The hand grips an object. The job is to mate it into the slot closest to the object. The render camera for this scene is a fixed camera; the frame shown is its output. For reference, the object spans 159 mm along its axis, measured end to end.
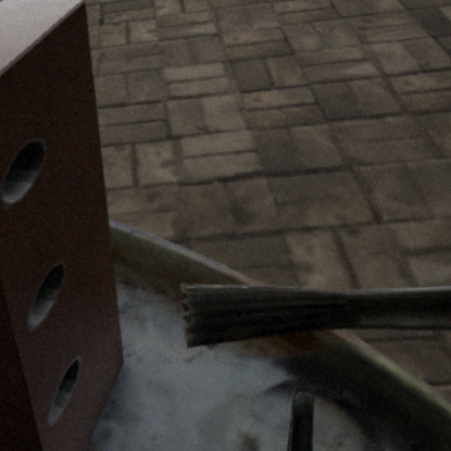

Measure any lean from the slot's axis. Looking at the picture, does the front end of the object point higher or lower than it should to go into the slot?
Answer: lower

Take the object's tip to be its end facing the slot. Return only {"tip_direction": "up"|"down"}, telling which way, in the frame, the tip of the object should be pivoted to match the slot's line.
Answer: {"tip_direction": "up"}

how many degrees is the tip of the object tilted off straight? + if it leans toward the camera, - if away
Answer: +8°

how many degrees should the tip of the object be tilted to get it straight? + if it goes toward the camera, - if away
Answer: -8°

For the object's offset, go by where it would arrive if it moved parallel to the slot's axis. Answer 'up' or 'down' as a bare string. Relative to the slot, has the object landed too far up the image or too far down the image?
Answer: up

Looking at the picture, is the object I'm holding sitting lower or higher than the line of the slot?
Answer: higher

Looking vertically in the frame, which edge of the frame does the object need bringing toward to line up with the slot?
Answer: The bottom edge

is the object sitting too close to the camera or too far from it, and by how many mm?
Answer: too close to the camera, 3.1 mm

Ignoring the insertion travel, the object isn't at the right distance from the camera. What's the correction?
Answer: Move it farther from the camera.
